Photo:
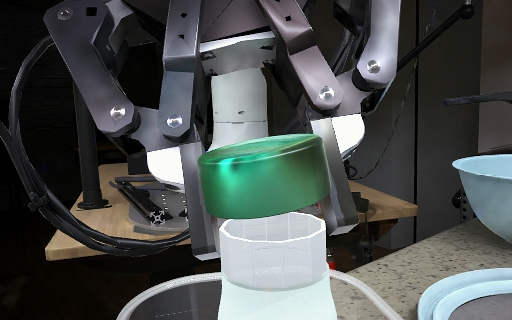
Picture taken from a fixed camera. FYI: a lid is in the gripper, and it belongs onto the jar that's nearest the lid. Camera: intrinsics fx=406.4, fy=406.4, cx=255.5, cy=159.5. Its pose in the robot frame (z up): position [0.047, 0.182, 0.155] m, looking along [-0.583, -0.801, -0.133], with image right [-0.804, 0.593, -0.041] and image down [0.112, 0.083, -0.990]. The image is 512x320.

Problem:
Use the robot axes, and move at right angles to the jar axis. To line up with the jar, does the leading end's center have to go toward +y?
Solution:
no

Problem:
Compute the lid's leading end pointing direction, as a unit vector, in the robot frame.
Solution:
[-0.12, 0.06, -0.99]

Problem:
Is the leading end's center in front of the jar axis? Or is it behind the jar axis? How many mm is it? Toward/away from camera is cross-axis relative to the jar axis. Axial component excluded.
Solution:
4 mm in front

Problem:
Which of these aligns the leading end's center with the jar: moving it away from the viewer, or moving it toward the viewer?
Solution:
away

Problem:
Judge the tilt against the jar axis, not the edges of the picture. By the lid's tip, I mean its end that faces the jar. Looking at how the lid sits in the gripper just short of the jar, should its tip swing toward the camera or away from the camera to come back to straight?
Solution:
Its tip should swing 2° toward the camera.

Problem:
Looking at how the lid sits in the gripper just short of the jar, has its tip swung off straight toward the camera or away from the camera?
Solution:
Its tip has swung 2° away from the camera.

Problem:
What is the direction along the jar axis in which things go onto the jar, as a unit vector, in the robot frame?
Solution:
[0.00, 0.00, -1.00]

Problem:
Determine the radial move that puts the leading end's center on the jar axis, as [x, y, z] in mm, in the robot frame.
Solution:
[-3.4, -2.3, 0.0]

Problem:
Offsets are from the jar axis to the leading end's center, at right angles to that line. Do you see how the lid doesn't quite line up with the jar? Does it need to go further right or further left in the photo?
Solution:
It needs to go further right.

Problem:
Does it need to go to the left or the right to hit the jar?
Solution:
right

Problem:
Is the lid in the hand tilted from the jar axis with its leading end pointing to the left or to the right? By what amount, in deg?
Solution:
8° right

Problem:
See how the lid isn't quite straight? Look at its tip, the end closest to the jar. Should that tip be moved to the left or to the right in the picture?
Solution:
Left

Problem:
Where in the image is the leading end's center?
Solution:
x=268, y=197

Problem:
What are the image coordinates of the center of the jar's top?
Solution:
x=272, y=225

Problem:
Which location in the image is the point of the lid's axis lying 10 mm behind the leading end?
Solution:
x=262, y=168

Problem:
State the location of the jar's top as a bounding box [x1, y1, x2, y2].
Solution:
[220, 211, 325, 242]

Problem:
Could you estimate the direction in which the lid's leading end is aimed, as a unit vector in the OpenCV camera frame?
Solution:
[0.17, 0.97, 0.16]

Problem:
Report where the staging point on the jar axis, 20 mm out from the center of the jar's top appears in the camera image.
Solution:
x=270, y=166

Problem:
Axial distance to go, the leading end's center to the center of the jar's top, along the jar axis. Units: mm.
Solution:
10 mm

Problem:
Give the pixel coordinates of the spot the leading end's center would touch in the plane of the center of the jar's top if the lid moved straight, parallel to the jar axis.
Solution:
x=269, y=228

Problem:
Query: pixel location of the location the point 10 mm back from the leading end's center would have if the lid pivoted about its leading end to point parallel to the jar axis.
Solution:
x=266, y=167
